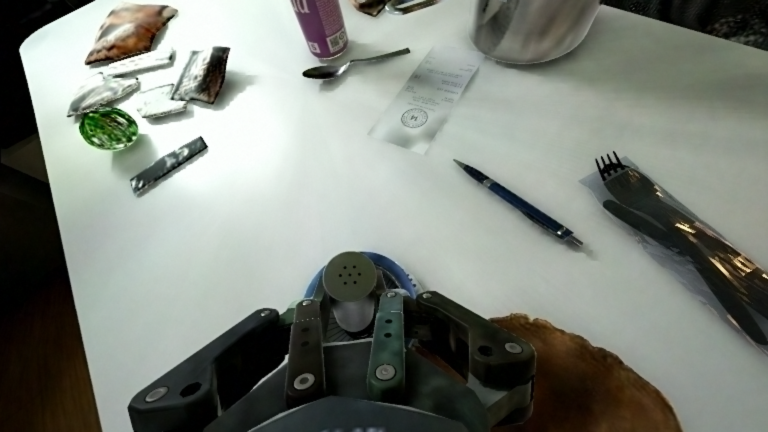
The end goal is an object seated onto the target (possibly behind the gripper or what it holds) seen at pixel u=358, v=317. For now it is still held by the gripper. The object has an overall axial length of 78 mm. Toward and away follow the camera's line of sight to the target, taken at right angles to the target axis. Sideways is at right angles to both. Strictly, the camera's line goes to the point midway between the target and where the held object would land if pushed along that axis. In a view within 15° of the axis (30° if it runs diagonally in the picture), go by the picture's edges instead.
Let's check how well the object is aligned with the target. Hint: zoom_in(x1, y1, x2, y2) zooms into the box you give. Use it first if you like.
zoom_in(300, 200, 460, 360)
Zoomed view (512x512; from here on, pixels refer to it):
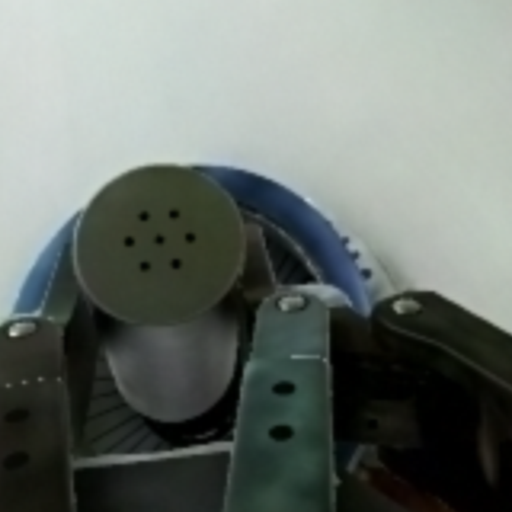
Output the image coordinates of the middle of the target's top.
(188, 375)
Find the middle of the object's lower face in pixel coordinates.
(174, 356)
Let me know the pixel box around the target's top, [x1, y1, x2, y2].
[133, 316, 244, 437]
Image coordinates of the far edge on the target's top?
(139, 350)
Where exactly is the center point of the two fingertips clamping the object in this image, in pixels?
(167, 274)
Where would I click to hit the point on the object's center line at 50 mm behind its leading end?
(166, 291)
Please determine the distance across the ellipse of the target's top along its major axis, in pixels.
123 px
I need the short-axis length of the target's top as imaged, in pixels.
110 px
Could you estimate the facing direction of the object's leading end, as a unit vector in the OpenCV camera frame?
[-0.06, 0.57, 0.82]
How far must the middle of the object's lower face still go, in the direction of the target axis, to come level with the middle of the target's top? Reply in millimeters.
Can't tell exactly when looking along the axis: roughly 0 to 19 mm. A side view would help.
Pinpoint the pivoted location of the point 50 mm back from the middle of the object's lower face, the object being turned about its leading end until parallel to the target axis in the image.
(113, 324)
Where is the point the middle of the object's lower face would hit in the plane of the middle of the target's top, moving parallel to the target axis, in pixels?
(179, 358)
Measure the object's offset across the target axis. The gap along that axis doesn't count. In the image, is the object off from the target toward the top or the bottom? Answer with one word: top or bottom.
top
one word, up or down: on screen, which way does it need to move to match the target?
down
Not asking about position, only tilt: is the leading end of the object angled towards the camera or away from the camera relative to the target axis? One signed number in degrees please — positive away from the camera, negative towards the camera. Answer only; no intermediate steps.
8
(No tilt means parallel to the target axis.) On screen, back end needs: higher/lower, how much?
Lower, 12°
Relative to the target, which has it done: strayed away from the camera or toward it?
away
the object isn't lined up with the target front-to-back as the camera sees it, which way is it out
back, away from the camera
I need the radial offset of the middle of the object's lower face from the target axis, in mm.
4.8 mm
